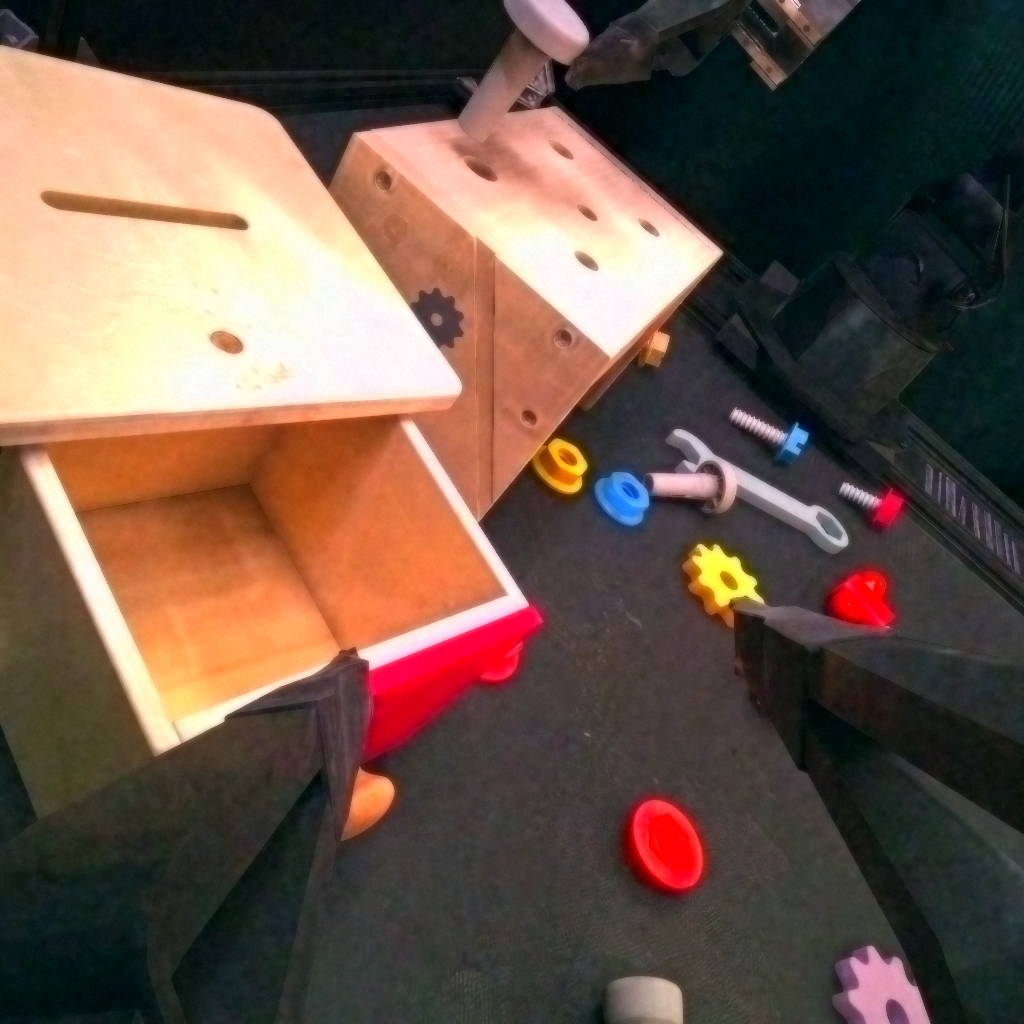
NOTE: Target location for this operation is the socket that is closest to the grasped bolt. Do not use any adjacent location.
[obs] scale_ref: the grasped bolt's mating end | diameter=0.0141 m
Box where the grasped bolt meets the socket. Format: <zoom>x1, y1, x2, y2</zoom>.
<zoom>360, 0, 640, 280</zoom>
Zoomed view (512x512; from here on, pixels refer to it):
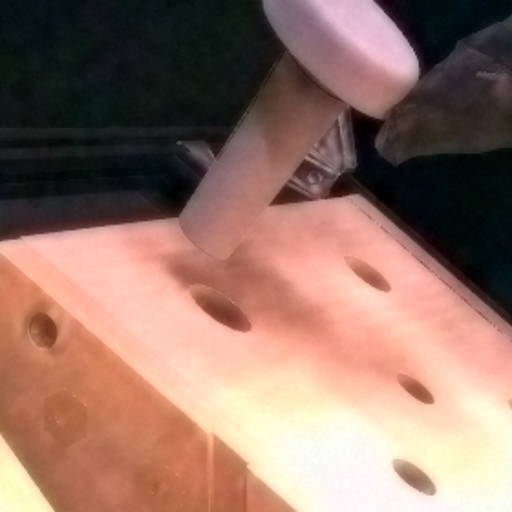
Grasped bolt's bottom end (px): (203, 237)
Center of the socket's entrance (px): (220, 308)
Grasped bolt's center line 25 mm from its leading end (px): (269, 143)
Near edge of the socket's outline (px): (214, 319)
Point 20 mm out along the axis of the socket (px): (266, 230)
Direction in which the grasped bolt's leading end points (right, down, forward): [-0.59, 0.51, 0.63]
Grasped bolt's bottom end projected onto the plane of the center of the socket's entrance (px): (179, 280)
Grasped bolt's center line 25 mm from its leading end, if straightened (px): (261, 133)

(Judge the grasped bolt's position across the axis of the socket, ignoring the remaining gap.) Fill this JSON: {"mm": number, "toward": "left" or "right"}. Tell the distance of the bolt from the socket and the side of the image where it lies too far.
{"mm": 11.0, "toward": "left"}

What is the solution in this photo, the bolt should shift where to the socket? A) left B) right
B

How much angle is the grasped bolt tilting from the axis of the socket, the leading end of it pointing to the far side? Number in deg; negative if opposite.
4.6

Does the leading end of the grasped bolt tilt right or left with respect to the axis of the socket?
Left

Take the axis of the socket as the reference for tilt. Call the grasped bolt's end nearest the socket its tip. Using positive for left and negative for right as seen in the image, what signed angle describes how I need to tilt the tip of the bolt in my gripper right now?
-5.4°
